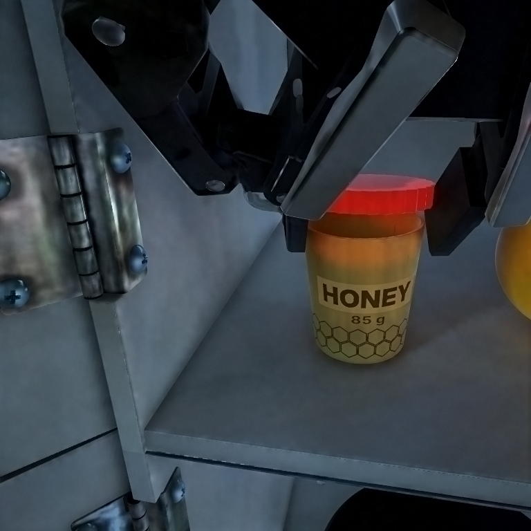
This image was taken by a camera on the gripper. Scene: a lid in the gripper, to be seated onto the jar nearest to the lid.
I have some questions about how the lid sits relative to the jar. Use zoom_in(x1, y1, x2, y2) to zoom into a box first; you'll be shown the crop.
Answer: zoom_in(271, 70, 531, 330)
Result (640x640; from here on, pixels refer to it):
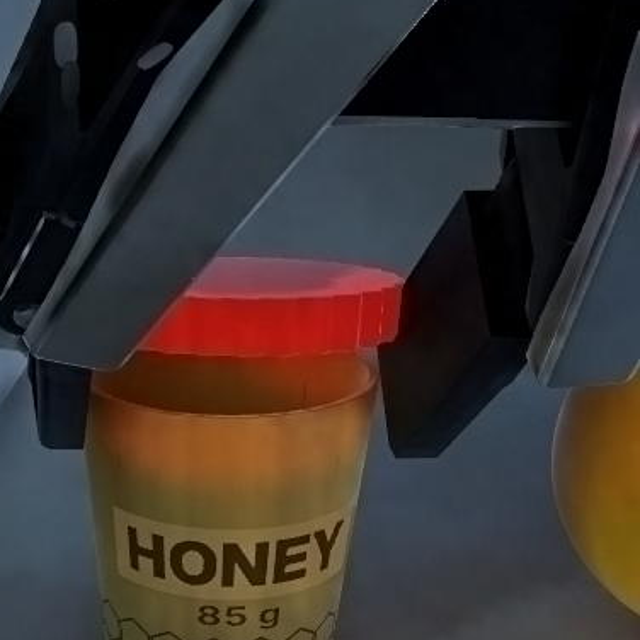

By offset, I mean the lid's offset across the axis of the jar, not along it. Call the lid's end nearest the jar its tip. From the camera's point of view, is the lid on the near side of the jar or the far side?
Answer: The far side.

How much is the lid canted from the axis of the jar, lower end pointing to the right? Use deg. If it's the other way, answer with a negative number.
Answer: -1

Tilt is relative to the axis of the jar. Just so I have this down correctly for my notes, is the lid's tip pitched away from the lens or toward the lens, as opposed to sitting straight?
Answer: Toward

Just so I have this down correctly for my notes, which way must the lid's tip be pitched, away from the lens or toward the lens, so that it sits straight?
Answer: Away
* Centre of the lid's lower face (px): (227, 325)
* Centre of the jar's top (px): (224, 367)
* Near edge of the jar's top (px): (222, 418)
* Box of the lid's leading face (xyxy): [63, 301, 400, 357]
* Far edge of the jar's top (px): (225, 326)
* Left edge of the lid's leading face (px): (64, 321)
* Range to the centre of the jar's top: 17.8 cm
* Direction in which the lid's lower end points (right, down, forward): [0.01, 0.95, 0.30]
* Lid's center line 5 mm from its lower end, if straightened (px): (228, 293)
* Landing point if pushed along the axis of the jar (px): (226, 361)
